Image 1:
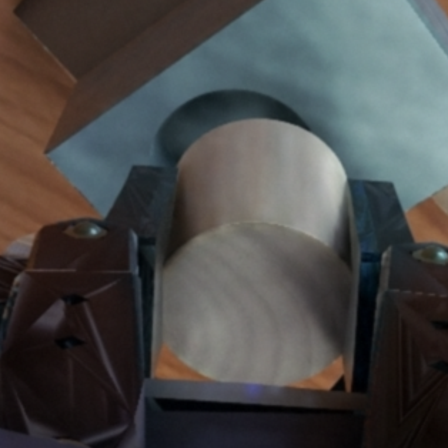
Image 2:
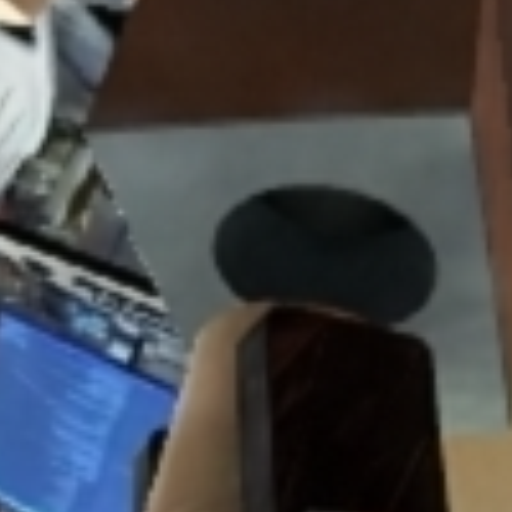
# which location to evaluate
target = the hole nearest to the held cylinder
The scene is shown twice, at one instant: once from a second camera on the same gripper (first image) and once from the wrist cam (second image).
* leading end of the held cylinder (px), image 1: (259, 196)
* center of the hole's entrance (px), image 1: (234, 167)
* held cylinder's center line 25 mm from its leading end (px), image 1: (254, 289)
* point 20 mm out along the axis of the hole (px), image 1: (228, 225)
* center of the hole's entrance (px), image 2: (324, 265)
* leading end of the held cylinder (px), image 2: (305, 372)
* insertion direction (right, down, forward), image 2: [0.13, -0.83, 0.54]
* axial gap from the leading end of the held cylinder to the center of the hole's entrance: 14 mm
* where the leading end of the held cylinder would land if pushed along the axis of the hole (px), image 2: (320, 289)
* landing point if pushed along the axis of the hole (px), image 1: (262, 158)
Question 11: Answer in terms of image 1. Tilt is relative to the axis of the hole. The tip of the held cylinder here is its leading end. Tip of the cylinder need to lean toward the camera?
No
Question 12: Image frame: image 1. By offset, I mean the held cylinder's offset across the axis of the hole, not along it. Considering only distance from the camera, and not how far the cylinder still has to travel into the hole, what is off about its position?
It is too close to the camera
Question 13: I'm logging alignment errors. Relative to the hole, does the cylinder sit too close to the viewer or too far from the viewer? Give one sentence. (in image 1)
It sits too close to the viewer.
